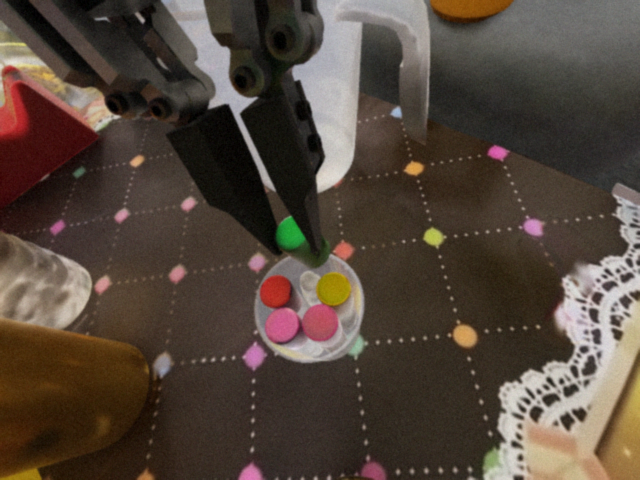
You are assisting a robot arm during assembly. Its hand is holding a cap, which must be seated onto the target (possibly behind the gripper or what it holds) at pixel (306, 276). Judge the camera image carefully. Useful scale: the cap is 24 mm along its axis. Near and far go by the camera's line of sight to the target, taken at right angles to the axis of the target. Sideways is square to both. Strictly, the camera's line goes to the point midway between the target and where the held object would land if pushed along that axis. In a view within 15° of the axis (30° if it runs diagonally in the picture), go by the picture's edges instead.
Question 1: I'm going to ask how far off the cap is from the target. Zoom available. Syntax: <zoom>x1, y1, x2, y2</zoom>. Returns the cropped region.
<zoom>260, 200, 360, 300</zoom>
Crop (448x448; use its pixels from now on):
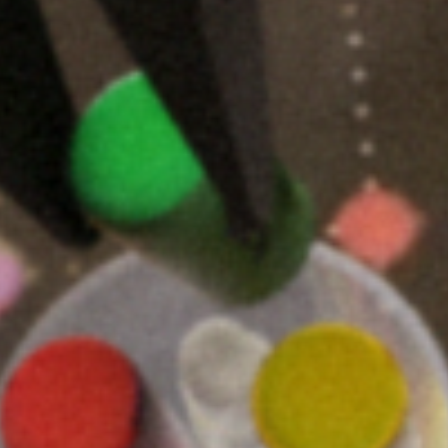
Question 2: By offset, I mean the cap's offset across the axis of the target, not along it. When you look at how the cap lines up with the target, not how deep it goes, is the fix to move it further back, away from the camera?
No
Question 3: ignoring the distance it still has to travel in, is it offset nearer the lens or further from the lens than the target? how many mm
further from the lens, 3.1 mm
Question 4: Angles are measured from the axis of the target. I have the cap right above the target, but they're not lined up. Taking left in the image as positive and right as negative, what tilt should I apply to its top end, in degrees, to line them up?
-12°
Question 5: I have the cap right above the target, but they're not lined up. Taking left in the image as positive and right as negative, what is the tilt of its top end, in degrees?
12°
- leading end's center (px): (241, 233)
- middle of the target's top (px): (210, 344)
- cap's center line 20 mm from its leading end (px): (158, 160)
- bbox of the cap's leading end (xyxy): [171, 161, 314, 307]
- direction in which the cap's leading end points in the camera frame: [0.36, 0.37, 0.85]
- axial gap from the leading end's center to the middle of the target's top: 15.2 mm
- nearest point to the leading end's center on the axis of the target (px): (180, 297)
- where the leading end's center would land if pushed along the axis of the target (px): (265, 285)
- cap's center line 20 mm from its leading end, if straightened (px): (202, 146)
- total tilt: 12°
